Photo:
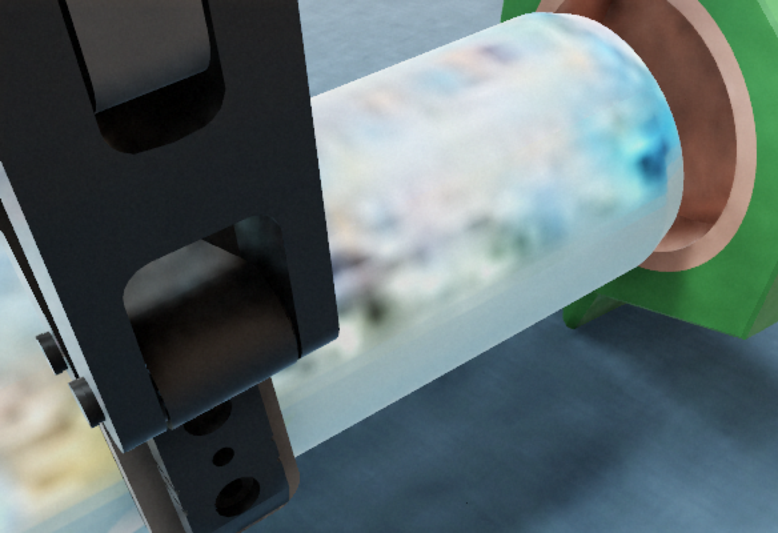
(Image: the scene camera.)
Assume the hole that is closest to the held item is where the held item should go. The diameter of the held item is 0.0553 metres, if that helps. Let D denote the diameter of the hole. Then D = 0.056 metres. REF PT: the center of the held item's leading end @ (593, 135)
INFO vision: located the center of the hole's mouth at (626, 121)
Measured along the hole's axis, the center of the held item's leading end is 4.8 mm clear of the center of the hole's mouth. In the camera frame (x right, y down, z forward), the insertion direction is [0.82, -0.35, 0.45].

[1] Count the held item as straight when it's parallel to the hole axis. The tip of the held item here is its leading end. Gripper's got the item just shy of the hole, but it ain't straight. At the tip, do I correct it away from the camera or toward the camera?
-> Away

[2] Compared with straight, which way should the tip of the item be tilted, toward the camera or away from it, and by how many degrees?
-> Away from the camera, 3°

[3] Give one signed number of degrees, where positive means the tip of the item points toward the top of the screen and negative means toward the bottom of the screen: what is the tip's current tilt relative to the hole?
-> 4

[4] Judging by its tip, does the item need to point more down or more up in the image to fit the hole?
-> down

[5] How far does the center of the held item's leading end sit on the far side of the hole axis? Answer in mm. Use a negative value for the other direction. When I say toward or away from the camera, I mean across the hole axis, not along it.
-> 5.4

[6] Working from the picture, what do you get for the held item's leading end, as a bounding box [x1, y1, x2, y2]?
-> [514, 11, 686, 250]

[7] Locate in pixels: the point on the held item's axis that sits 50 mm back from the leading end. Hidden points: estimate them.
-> (389, 231)

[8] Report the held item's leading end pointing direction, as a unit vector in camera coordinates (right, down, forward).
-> [0.82, -0.41, 0.40]

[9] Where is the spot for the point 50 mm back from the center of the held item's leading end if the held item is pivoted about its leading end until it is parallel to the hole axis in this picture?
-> (388, 213)

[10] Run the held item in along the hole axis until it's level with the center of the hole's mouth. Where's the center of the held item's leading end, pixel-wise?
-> (610, 128)
